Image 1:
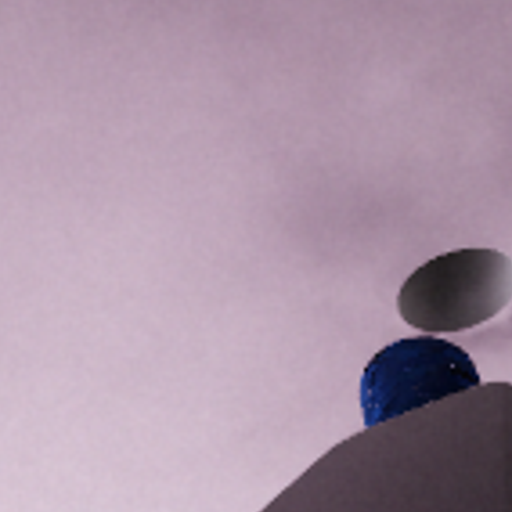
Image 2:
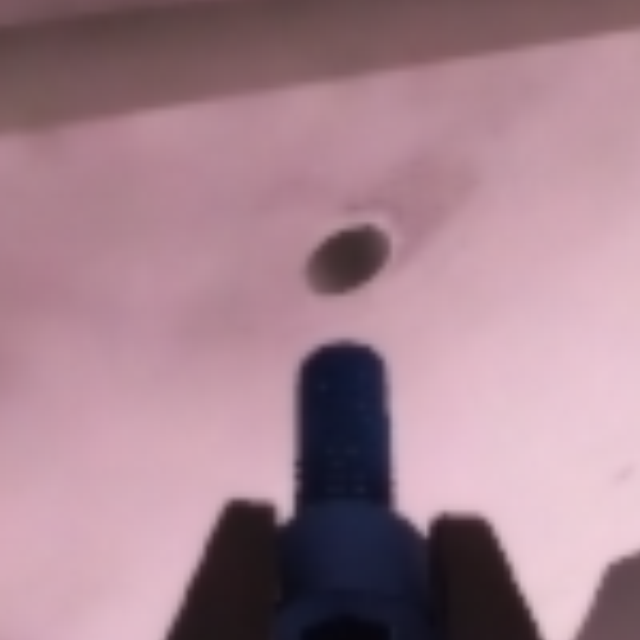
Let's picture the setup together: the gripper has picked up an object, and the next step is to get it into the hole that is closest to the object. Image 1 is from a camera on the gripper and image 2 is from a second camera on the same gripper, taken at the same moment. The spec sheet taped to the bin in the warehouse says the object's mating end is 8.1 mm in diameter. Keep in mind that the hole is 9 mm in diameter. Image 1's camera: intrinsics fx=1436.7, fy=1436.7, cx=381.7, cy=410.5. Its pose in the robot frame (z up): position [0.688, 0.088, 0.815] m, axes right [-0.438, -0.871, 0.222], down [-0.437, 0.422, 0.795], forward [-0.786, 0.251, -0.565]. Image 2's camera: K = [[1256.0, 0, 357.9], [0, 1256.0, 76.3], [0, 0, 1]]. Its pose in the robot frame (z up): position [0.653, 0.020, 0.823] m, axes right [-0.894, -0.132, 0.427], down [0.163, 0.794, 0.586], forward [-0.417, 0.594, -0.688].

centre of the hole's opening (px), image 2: (348, 262)
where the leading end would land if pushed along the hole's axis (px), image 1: (387, 286)
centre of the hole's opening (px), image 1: (459, 292)
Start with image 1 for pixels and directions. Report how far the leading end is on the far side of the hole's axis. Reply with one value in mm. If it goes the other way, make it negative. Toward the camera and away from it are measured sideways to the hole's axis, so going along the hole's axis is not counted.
-3.3
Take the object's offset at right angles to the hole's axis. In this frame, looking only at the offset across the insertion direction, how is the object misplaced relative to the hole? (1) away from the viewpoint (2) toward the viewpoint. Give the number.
2
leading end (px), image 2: (342, 370)
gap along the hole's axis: 9.0 mm
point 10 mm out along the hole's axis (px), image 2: (395, 338)
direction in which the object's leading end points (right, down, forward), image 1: [-0.12, -0.48, 0.87]
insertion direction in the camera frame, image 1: [-0.22, -0.79, 0.57]
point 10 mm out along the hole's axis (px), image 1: (496, 401)
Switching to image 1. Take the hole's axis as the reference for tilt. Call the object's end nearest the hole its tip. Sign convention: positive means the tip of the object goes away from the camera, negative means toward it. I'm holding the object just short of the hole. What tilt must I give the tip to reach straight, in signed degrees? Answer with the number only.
-25.8
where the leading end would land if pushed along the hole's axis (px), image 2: (302, 300)
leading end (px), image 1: (417, 385)
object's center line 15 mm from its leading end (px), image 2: (344, 502)
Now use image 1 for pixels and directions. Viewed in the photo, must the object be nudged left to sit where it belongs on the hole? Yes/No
No
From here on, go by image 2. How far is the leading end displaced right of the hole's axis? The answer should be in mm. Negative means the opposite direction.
-5.6
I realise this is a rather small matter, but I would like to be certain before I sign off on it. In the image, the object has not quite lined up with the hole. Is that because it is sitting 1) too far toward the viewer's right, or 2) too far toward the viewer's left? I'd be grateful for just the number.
2
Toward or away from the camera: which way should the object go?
Toward the camera
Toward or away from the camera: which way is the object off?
Away from the camera
